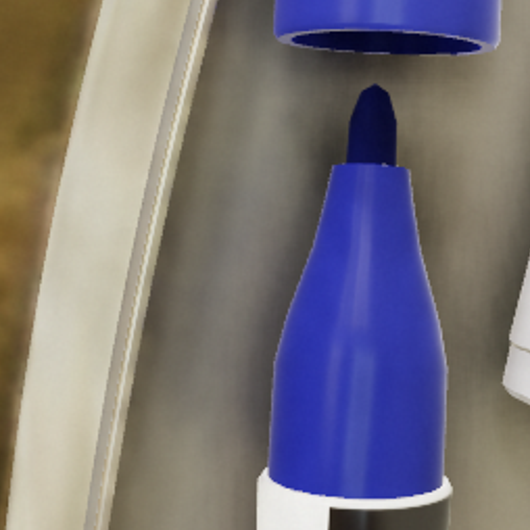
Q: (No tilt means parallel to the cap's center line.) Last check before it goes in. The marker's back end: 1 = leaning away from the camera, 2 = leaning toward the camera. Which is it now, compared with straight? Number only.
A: 2
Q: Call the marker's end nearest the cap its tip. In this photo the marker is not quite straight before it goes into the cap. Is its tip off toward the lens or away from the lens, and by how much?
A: Away from the lens, 7°
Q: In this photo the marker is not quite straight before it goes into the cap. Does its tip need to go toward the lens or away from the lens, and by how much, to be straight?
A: Toward the lens, 7°
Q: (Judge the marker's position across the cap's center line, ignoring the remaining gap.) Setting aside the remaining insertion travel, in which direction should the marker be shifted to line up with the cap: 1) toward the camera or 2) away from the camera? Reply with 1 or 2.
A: 1
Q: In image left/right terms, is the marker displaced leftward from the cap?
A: Yes
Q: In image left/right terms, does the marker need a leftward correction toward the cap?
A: No
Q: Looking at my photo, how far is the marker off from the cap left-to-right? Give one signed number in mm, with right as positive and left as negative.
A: -0.8 mm
